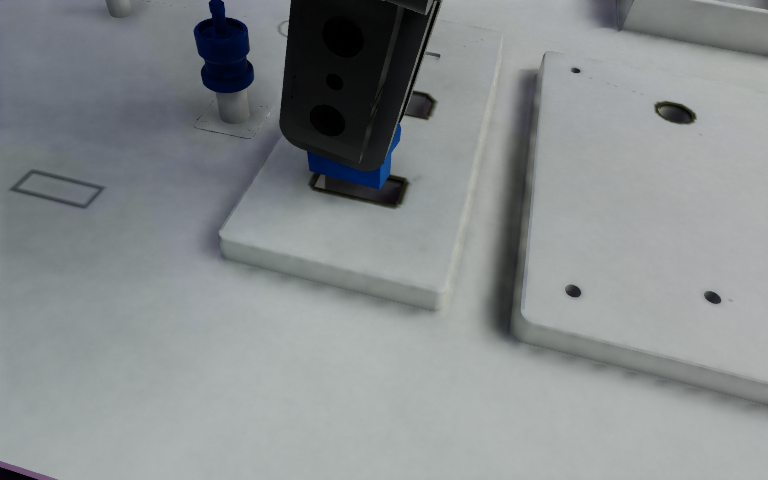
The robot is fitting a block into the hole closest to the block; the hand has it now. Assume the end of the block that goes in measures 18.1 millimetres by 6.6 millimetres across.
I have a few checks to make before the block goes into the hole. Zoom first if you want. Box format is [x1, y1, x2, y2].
[260, 110, 430, 280]
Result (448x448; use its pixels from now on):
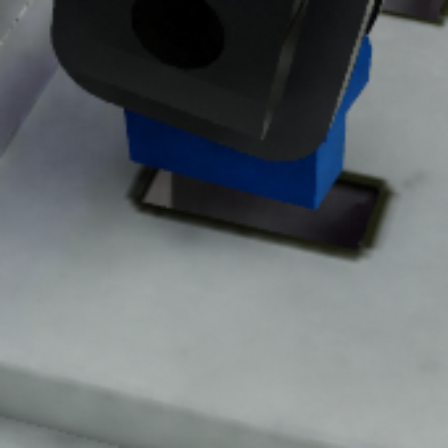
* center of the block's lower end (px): (236, 164)
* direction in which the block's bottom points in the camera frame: [-0.02, 0.69, 0.72]
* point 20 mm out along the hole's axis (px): (269, 7)
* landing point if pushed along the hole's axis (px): (235, 193)
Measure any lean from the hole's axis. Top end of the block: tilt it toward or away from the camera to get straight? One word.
toward
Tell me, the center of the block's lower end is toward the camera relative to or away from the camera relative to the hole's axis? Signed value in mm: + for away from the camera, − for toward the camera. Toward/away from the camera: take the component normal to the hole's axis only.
-0.2
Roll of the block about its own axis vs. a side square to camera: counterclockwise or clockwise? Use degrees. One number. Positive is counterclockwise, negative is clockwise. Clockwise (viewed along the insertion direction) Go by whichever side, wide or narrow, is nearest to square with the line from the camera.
-25
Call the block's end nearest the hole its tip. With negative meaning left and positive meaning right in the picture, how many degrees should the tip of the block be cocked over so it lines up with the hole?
-3°
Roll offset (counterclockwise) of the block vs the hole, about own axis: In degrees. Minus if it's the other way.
-7
